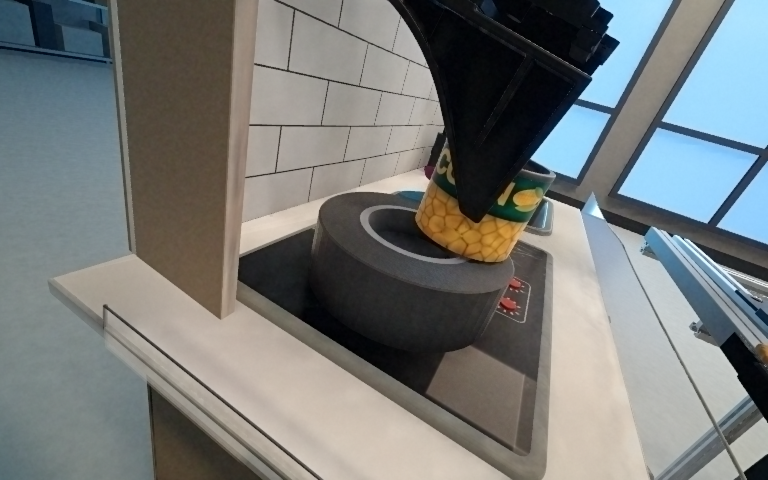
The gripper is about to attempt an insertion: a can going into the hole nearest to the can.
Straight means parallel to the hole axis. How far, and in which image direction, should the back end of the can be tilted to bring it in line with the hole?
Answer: 3° to the left
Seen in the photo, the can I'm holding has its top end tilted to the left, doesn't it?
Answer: No
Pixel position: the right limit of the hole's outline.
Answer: [467, 248]
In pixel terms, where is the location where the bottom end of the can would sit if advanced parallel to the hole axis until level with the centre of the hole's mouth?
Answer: [459, 238]
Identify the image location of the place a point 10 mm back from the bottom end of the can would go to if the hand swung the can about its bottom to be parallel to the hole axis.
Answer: [466, 220]
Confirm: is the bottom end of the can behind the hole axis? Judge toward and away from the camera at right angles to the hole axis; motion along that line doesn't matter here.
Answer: yes
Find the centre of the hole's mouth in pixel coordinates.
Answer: [417, 230]
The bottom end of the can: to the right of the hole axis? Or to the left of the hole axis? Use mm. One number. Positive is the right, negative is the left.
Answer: +26.9
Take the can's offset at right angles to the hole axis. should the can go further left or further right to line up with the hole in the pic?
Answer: further left
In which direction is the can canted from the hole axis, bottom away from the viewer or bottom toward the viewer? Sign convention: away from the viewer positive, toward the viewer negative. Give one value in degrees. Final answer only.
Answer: +1
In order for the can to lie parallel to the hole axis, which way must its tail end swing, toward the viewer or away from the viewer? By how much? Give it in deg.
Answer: 1° away
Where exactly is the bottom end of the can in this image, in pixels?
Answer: [461, 233]
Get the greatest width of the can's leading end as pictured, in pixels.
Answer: 101
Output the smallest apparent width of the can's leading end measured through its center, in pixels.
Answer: 36
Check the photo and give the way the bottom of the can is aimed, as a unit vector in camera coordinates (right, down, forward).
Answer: [-0.30, 0.84, 0.46]
